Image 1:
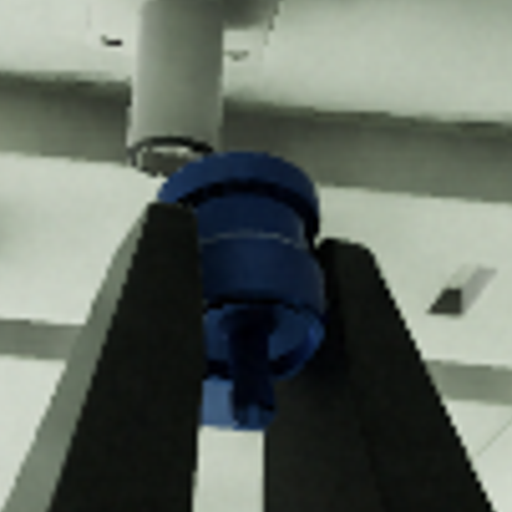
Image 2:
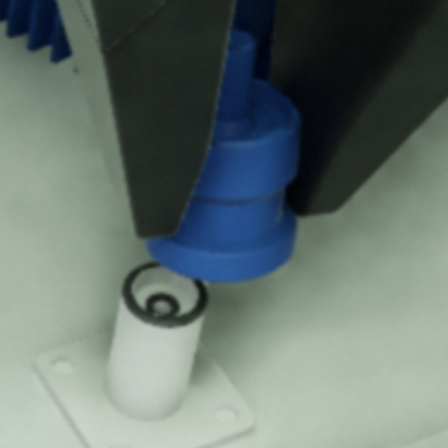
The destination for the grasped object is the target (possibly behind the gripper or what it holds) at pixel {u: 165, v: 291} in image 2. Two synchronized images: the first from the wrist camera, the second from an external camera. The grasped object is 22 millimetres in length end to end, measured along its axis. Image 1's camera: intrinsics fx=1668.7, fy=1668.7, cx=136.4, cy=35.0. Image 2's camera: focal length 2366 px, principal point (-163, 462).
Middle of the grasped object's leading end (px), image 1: (236, 201)
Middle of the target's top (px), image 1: (172, 162)
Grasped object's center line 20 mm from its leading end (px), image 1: (251, 391)
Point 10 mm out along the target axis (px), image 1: (165, 265)
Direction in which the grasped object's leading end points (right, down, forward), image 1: [-0.02, -0.70, 0.71]
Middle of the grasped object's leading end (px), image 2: (219, 244)
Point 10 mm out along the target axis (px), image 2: (180, 222)
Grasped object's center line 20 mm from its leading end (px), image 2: (232, 61)
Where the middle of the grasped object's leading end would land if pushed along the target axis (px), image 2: (213, 268)
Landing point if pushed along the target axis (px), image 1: (237, 165)
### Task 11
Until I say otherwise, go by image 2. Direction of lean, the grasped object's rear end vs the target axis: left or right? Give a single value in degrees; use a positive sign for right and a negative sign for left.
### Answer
-7
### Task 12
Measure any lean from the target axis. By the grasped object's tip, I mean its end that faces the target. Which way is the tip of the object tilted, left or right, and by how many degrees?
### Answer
Right, 7 degrees
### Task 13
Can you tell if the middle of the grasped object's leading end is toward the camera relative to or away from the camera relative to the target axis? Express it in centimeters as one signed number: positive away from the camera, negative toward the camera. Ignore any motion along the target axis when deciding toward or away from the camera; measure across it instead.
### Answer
0.43
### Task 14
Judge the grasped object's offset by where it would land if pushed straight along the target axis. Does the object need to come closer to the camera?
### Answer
Yes.
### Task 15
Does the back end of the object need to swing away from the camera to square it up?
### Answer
No
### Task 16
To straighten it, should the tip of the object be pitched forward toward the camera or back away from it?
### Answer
The tip should be pitched back away from the camera.
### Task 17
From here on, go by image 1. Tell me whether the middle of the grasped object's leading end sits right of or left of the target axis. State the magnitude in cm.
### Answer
Right, 0.59 cm
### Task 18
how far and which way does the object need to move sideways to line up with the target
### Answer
5.9 mm left
